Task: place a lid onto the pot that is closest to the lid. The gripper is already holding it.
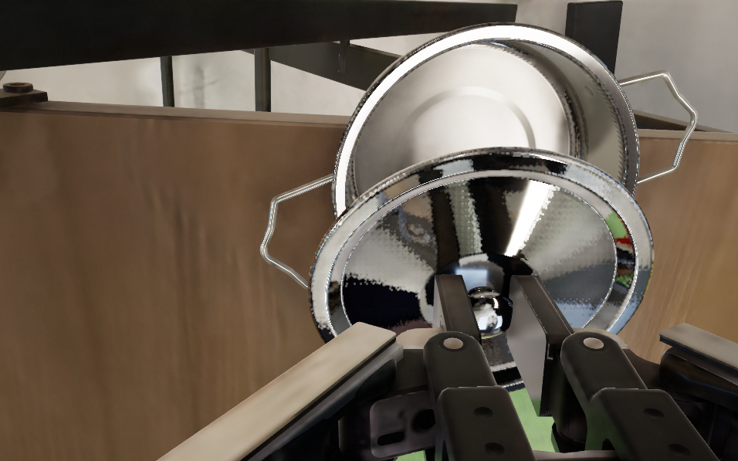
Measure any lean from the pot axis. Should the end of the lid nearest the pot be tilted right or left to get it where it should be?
left
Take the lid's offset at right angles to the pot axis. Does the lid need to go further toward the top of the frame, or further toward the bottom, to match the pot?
Further toward the top
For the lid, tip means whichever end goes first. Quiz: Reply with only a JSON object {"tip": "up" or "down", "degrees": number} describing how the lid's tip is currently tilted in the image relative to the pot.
{"tip": "up", "degrees": 17}
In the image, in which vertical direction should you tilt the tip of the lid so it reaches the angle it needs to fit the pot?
Down
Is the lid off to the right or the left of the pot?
It's off to the left.
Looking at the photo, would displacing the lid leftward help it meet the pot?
No
